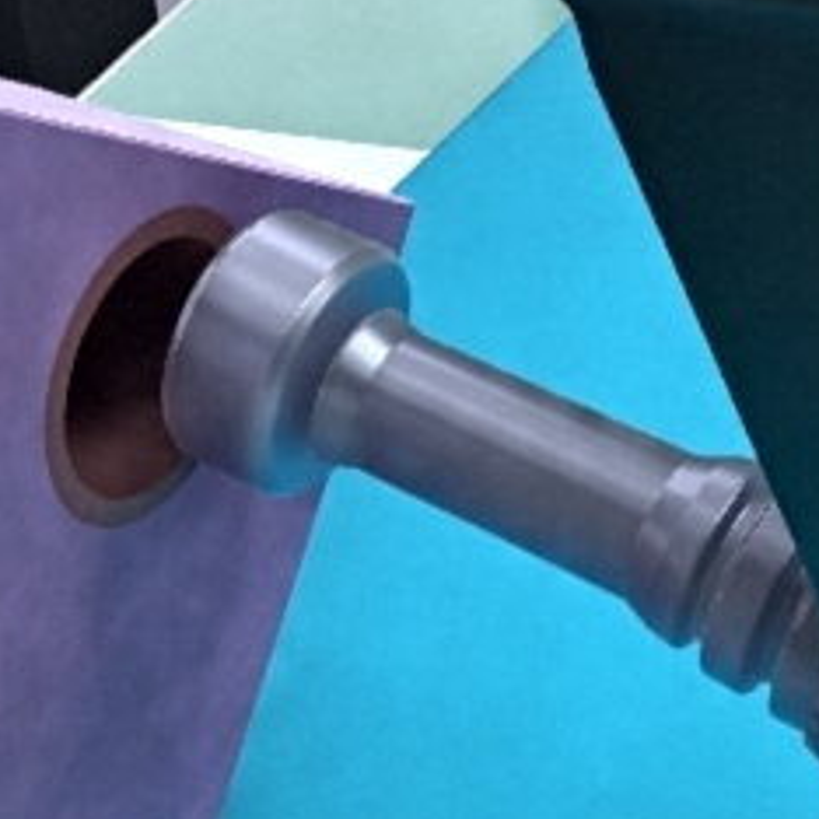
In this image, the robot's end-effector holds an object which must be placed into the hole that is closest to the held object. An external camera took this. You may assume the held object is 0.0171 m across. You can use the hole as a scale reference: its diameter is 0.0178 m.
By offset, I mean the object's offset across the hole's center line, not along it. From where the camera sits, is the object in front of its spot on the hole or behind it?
behind
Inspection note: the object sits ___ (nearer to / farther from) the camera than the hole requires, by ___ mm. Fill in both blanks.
Farther from, 4 mm
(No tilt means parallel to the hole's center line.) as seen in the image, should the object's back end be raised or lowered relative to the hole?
it should be raised.
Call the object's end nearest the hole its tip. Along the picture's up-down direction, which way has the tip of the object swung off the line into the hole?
Upward
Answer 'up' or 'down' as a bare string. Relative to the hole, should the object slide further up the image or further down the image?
down
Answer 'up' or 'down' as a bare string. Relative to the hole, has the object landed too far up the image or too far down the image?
up
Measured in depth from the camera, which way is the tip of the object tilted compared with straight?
Toward the camera
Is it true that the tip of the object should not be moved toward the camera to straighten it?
Yes
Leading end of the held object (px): [234, 330]
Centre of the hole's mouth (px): [153, 370]
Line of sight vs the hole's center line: 57°
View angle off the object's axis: 64°
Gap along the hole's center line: 2 mm
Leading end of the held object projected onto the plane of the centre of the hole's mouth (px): [204, 319]
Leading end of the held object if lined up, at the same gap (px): [183, 382]
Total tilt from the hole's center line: 7°
